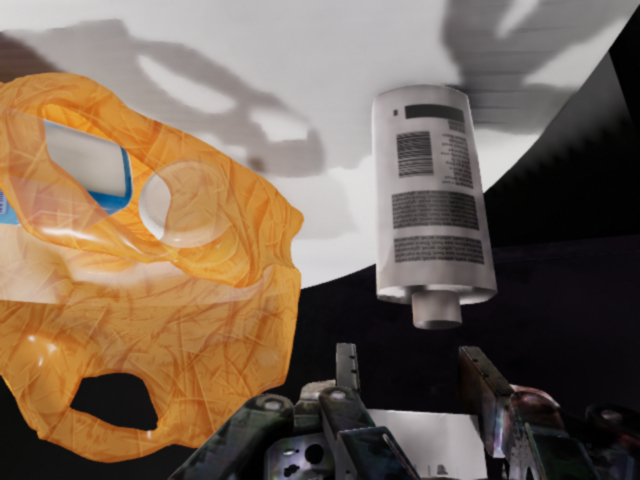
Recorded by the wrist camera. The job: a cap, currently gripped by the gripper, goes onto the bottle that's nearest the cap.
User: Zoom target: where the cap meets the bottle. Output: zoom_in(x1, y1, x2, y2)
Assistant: zoom_in(320, 250, 540, 470)
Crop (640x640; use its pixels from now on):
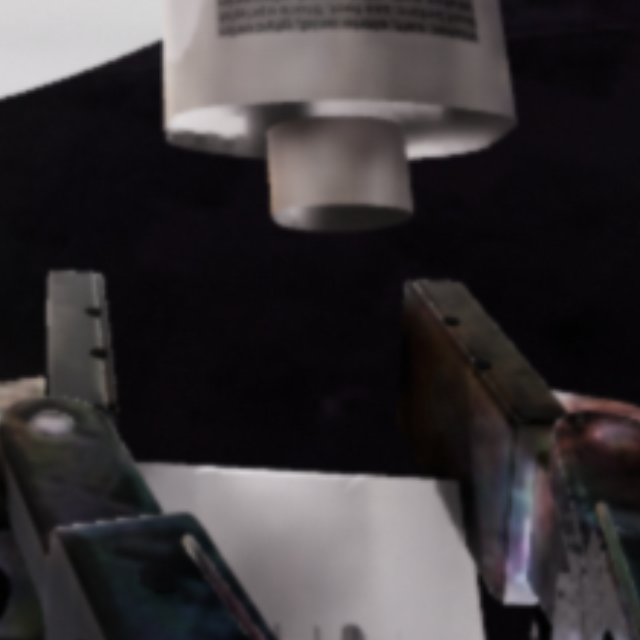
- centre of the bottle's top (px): (342, 218)
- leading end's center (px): (267, 472)
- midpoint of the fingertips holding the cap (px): (246, 340)
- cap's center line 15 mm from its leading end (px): (272, 609)
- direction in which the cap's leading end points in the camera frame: [0.05, -0.91, 0.42]
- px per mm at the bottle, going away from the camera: 1.5
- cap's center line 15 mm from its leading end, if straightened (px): (275, 609)
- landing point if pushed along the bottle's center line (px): (253, 220)

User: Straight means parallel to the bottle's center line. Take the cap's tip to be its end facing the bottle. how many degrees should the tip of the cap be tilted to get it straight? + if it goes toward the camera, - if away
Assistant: +2°

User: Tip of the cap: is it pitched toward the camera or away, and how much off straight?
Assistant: Away, 2°

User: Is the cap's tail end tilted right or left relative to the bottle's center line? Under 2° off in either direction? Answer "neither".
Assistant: neither
